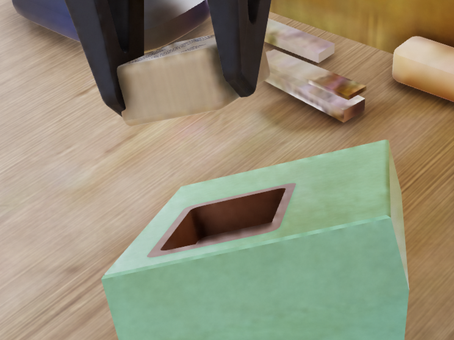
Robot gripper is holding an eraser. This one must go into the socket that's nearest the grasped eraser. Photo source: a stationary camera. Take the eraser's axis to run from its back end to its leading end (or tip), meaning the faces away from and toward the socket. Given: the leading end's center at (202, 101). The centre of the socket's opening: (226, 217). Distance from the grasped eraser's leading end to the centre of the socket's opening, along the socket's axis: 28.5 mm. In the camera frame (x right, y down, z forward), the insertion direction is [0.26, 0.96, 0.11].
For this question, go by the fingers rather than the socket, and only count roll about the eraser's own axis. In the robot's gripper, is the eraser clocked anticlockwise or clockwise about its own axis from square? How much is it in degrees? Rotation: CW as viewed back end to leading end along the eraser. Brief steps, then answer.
Across its leading end, its midline runs from (155, 110) to (250, 92)
Square in the fingers, that would run from (153, 112) to (252, 91)
So it's rolled about 8° clockwise
Answer: 8° clockwise
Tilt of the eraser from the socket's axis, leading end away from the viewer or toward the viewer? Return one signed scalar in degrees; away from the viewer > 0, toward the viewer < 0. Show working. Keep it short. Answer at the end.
If it were straight, the eraser would be seen about 85° from end-on
It's seen about 83° from end-on
Its back end leans 85 - 83 = 2° toward the viewer, so its leading end points away from the viewer
Answer: 2
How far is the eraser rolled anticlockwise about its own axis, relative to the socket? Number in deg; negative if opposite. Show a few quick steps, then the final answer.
Across its leading end, its midline runs from (155, 110) to (250, 92)
Matched to the socket, that would run from (152, 112) to (252, 90)
So it's rolled about 10° clockwise
Answer: -10
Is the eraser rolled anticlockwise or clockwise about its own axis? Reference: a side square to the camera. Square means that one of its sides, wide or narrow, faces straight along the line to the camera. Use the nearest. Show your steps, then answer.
Across its leading end, its midline runs from (155, 110) to (250, 92)
Square to the camera, that would run from (151, 114) to (253, 89)
So it's rolled about 22° clockwise
Answer: Clockwise
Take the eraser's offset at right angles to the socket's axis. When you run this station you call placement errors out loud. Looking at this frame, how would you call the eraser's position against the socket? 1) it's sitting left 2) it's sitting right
2
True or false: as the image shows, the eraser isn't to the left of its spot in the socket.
True
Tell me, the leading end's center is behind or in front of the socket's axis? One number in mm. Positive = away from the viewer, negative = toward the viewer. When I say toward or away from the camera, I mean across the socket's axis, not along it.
-0.9
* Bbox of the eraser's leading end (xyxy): [122, 76, 273, 129]
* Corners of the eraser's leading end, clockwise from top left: (122, 129), (184, 94), (273, 76), (223, 110)
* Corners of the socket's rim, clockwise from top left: (191, 208), (286, 186), (269, 228), (158, 252)
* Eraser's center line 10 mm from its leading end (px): (191, 60)
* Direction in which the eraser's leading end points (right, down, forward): [0.24, 0.96, 0.15]
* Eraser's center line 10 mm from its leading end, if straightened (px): (191, 60)
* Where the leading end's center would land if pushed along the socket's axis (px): (233, 216)
